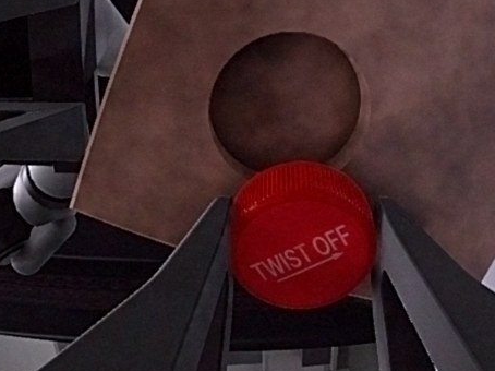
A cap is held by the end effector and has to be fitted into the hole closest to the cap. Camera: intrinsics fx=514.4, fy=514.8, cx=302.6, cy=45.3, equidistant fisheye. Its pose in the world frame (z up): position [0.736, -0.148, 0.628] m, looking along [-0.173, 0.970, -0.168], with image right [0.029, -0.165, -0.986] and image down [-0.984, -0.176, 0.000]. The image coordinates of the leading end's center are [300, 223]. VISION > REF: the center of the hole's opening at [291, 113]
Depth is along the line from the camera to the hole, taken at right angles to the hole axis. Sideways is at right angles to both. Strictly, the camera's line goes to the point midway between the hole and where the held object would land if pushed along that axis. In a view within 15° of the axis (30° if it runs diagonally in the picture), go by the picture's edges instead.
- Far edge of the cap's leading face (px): [323, 274]
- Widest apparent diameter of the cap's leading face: 139 px
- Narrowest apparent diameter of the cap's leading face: 117 px
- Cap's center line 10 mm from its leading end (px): [301, 249]
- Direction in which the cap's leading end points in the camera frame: [-0.04, -0.21, 0.98]
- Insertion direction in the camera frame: [-0.17, -0.14, 0.98]
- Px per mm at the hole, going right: 4.8
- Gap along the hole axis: 4.7 mm
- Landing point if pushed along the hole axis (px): [296, 213]
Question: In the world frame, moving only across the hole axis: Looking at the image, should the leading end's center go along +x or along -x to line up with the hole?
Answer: +x
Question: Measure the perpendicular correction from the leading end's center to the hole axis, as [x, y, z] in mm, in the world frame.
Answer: [23.2, 0.8, 1.6]
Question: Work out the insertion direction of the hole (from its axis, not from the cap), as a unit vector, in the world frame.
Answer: [-0.03, 1.00, 0.00]
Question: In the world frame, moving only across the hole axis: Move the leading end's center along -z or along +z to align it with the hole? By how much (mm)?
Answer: +z, 1.6 mm
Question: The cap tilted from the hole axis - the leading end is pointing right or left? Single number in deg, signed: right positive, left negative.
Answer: 8.1
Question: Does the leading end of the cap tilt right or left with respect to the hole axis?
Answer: Right
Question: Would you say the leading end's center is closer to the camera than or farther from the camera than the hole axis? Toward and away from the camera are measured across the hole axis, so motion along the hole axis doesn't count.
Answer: Farther
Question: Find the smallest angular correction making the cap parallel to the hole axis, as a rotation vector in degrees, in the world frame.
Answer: [7, 0, 4]
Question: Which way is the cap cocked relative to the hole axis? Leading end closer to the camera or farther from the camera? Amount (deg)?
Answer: Closer, 0.8 degrees
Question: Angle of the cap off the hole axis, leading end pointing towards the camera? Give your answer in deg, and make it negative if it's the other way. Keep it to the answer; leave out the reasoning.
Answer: 0.8
